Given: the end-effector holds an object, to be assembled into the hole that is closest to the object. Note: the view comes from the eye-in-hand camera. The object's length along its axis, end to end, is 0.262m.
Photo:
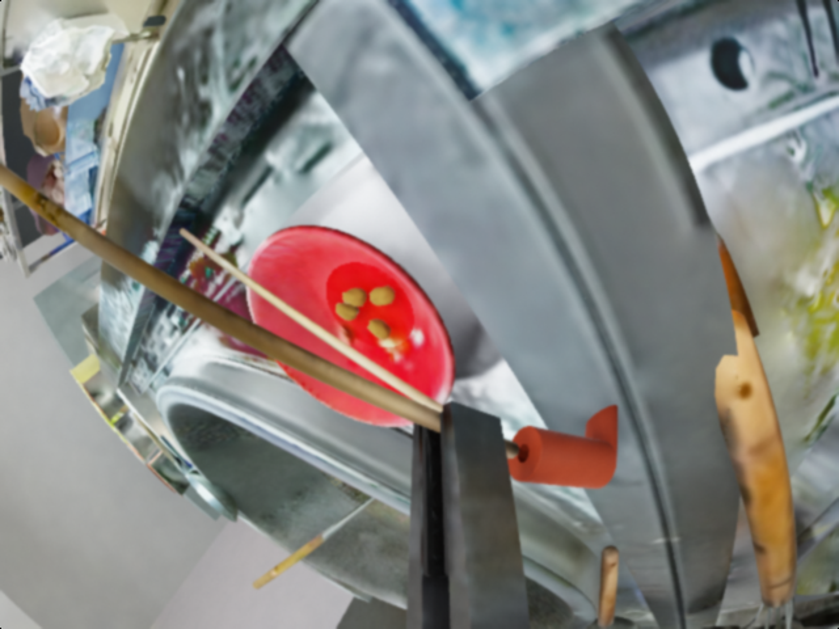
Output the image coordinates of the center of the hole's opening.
x=523, y=453
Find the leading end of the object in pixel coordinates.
x=514, y=451
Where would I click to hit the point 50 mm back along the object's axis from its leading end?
x=410, y=410
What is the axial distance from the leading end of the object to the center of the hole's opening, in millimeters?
2.4 mm
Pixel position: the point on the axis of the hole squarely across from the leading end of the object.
x=518, y=452
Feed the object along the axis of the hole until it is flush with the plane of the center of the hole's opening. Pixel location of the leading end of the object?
x=519, y=452
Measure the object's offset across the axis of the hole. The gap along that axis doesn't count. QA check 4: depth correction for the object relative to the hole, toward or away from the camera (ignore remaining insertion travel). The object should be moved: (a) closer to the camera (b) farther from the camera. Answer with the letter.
a
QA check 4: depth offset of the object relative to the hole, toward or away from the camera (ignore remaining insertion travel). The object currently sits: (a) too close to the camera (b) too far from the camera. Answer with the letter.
b
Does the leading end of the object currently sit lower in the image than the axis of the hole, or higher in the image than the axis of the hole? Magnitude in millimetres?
Higher, 0.1 mm
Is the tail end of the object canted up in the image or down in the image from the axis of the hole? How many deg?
Up, 7°
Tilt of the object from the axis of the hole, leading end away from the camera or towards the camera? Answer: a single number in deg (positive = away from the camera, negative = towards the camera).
+14
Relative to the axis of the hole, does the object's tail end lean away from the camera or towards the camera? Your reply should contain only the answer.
Towards
